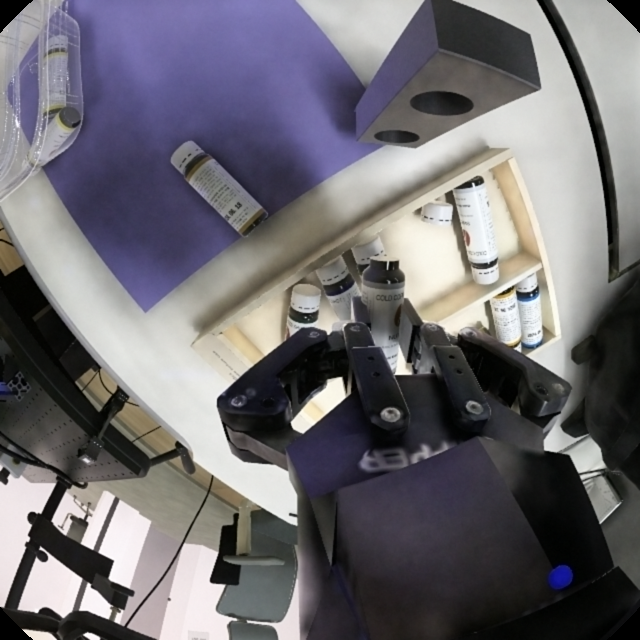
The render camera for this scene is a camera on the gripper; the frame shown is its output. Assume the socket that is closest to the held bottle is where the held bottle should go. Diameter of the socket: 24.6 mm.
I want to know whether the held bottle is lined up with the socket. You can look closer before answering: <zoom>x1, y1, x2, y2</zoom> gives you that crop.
<zoom>270, 70, 640, 440</zoom>
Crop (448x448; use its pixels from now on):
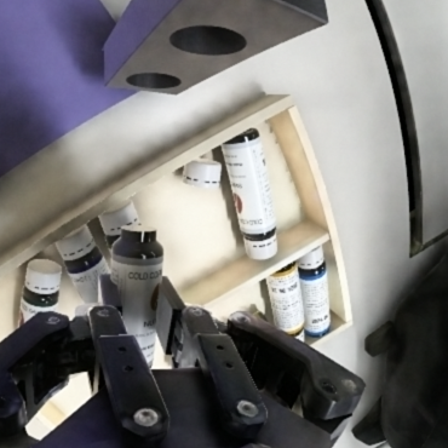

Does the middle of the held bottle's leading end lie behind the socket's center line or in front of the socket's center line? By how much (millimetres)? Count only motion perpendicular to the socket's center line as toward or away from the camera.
In front, 2.7 mm

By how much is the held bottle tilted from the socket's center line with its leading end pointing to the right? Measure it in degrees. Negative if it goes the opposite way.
0

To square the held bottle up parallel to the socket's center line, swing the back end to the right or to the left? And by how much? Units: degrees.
0°

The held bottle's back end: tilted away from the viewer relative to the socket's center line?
Yes

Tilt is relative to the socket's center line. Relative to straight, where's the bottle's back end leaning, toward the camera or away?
It's leaning away from the camera.
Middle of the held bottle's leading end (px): (138, 228)
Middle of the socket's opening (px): (153, 81)
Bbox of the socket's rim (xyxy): [125, 72, 181, 88]
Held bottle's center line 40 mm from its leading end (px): (134, 311)
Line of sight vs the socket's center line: 73°
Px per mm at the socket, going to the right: 2.3
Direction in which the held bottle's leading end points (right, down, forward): [-0.01, -0.92, -0.38]
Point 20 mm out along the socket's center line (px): (153, 123)
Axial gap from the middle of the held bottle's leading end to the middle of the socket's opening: 67.5 mm
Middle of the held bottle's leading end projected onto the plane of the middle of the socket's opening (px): (141, 79)
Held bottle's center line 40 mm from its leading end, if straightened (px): (133, 313)
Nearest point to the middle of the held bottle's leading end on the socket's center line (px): (150, 228)
